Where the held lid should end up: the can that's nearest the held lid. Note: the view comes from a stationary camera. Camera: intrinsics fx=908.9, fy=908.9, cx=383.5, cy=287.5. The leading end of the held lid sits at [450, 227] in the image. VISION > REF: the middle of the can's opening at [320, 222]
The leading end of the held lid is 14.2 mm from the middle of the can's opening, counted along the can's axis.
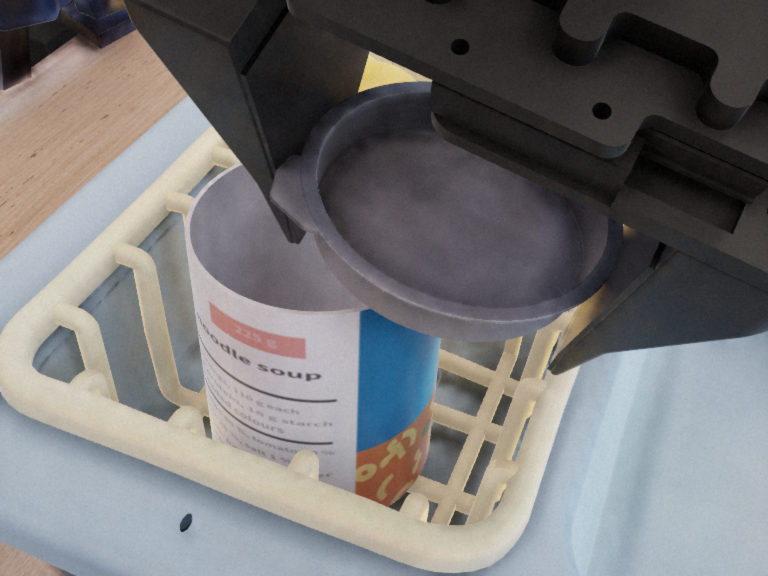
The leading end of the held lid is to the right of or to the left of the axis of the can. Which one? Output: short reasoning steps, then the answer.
Bottom at [450, 227], can at [320, 222]
Gap along the axis ≈ 14.2 mm
Pushed straight in, it lands at [444, 277]
Its miss has a component of 127.0 px to the right
Scale that way ≈ 4.42 px/mm
Offset = 127.0 / 4.42 = 28.7 mm
=> right
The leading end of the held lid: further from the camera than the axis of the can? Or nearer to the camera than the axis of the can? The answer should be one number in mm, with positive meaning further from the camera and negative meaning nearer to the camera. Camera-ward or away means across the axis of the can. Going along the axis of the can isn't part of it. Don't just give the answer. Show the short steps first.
Bottom at [450, 227], can at [320, 222]
Gap along the axis ≈ 14.2 mm
Pushed straight in, it lands at [444, 277]
Its miss has a component of 48.3 px nearer to the camera
Scale that way ≈ 2.88 px/mm
Offset = 48.3 / 2.88 = 16.8 mm
=> -16.8
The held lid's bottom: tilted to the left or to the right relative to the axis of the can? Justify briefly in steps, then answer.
Bottom at [450, 227]
10 mm back along its center line: [463, 194]
If it were straight, that would be at [455, 189]
The difference has a component of 7.8 px to the right
At about 4.97 px/mm, that's 7.8 / 4.97 = 1.6 mm
Its rear end leans asin(1.6 / 10) = 9° that way, so its bottom points to the left
=> left
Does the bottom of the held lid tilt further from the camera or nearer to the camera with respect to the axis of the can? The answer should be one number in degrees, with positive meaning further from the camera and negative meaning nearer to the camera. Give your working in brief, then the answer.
Bottom at [450, 227]
10 mm back along its center line: [463, 194]
If it were straight, that would be at [455, 189]
The difference has a component of 3.5 px nearer to the camera
At about 3.01 px/mm, that's 3.5 / 3.01 = 1.2 mm
Its rear end leans asin(1.2 / 10) = 7° that way, so its bottom points further from the camera
=> +7
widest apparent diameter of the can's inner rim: 259 px
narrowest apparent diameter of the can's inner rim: 163 px
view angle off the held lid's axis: 46°
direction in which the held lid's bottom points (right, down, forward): [-0.20, 0.63, 0.75]
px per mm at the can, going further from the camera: 2.7
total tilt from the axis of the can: 11°
